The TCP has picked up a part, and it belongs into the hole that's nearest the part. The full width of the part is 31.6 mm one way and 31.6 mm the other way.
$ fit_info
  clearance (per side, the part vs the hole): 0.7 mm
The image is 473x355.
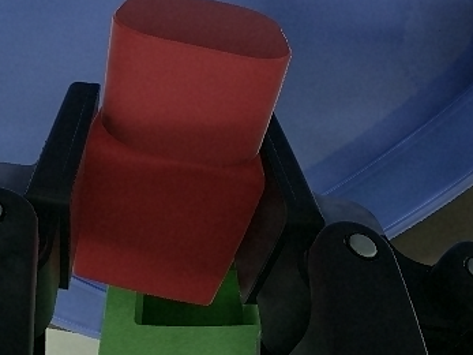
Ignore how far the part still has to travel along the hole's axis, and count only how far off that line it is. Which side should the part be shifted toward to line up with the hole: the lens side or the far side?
the lens side
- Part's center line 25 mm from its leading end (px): (171, 166)
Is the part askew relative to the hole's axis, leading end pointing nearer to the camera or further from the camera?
Nearer
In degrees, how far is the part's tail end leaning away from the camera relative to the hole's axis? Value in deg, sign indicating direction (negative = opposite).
+8
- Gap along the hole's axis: 10 mm
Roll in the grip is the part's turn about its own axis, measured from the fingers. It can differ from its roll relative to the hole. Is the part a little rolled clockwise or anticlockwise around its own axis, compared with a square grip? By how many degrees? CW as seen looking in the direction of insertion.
7° clockwise
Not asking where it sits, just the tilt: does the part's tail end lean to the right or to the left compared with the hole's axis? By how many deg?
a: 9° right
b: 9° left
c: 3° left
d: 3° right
a
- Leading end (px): (152, 241)
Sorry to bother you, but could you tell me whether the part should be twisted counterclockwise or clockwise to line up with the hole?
Counterclockwise
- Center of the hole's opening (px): (201, 269)
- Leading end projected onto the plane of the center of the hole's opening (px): (153, 262)
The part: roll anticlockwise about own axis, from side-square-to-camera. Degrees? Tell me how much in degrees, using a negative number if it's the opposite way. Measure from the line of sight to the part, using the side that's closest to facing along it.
+1
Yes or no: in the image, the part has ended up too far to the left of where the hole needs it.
Yes
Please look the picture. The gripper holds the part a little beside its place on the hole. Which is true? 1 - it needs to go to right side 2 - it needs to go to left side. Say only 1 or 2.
1
